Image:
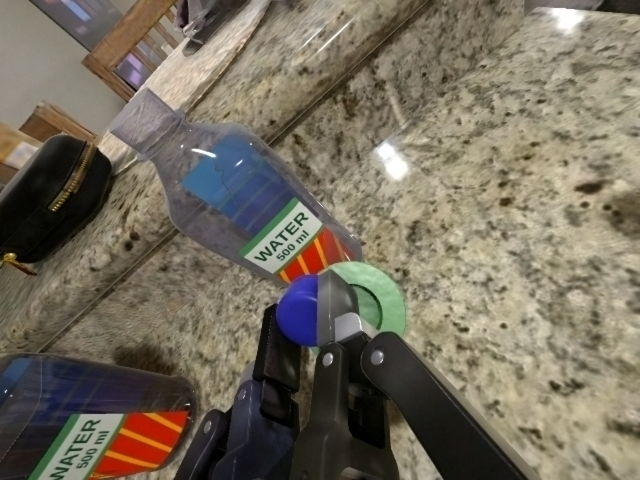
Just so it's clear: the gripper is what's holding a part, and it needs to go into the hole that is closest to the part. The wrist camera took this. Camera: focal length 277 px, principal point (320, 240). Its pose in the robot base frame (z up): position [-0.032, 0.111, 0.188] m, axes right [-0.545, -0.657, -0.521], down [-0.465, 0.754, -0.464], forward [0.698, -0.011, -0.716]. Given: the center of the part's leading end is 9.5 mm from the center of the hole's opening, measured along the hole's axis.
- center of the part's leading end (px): (315, 300)
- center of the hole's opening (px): (351, 314)
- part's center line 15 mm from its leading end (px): (307, 318)
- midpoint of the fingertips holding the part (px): (310, 298)
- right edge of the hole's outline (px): (382, 315)
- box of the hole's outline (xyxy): [321, 284, 382, 346]
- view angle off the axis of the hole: 10°
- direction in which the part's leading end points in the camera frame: [0.23, -0.36, 0.91]
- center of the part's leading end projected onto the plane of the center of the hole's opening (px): (317, 298)
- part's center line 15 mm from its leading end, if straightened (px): (311, 304)
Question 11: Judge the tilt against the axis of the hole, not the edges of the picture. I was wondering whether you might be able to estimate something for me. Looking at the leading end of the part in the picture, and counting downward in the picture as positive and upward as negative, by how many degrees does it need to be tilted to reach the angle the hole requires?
+26°
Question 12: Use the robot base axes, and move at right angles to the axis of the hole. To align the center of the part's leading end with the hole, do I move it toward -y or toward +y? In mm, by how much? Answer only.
-y, 6.1 mm
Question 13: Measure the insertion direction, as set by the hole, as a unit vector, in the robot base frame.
[0.60, 0.00, -0.80]
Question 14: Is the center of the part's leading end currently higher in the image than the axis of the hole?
yes
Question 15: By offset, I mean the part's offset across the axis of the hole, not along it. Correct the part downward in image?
Yes
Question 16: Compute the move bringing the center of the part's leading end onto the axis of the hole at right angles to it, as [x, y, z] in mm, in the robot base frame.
[-15.7, -6.1, -11.7]
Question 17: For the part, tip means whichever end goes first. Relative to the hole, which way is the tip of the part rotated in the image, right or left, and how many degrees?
Right, 9 degrees
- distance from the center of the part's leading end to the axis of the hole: 20.5 mm
